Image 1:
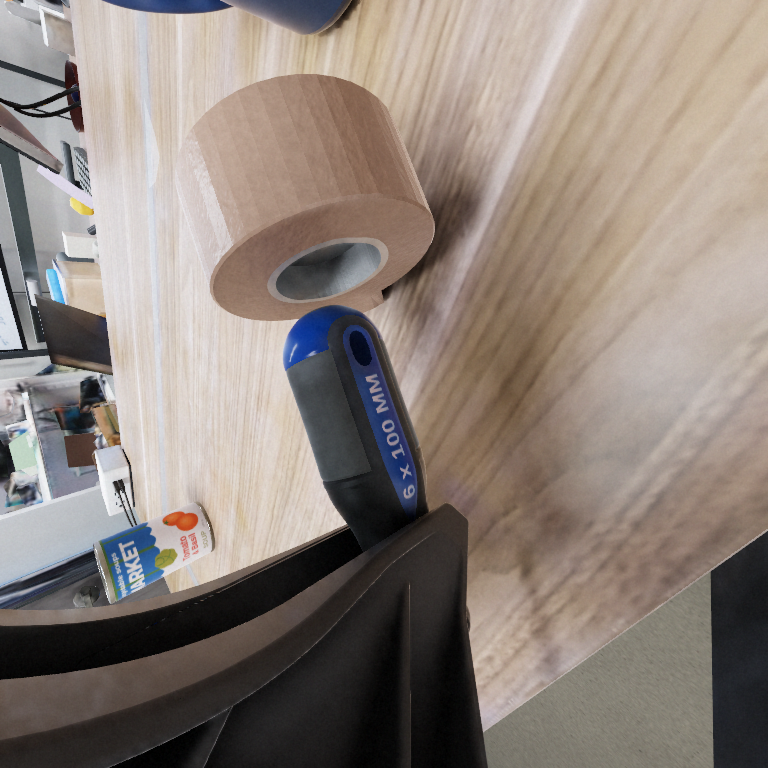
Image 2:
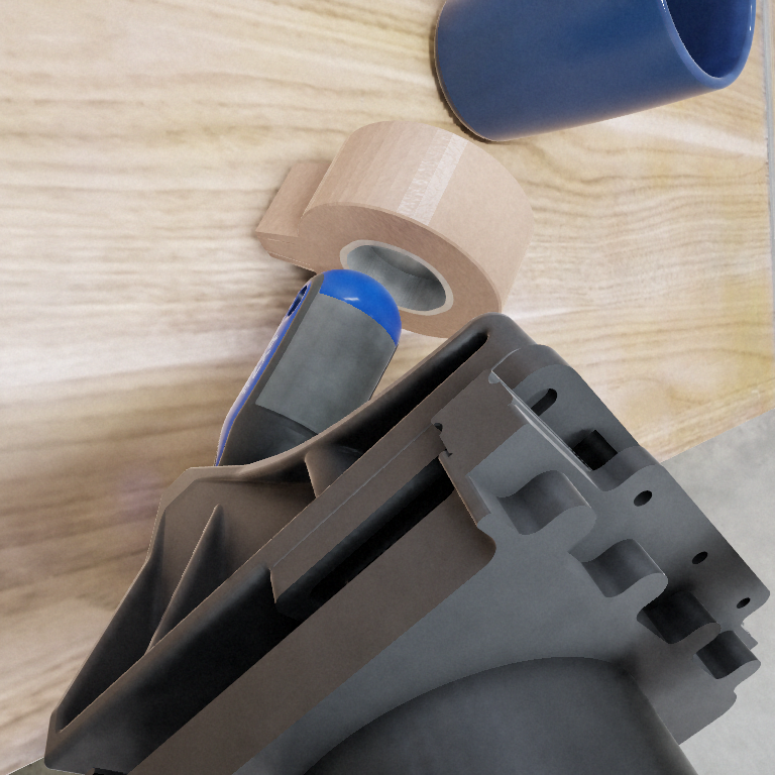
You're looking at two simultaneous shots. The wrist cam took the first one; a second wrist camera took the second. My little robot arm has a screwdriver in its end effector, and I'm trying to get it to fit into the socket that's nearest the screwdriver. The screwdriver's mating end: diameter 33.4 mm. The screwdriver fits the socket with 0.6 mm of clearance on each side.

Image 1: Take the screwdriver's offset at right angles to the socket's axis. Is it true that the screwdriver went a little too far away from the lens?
Yes
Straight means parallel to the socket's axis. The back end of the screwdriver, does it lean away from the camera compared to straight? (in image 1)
Yes
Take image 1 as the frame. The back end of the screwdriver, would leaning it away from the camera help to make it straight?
No
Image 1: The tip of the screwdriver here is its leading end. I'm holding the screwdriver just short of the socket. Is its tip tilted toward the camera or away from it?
Toward the camera.
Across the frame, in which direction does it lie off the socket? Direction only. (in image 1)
left
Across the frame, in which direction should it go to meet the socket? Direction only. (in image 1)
right
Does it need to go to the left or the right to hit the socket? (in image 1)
right
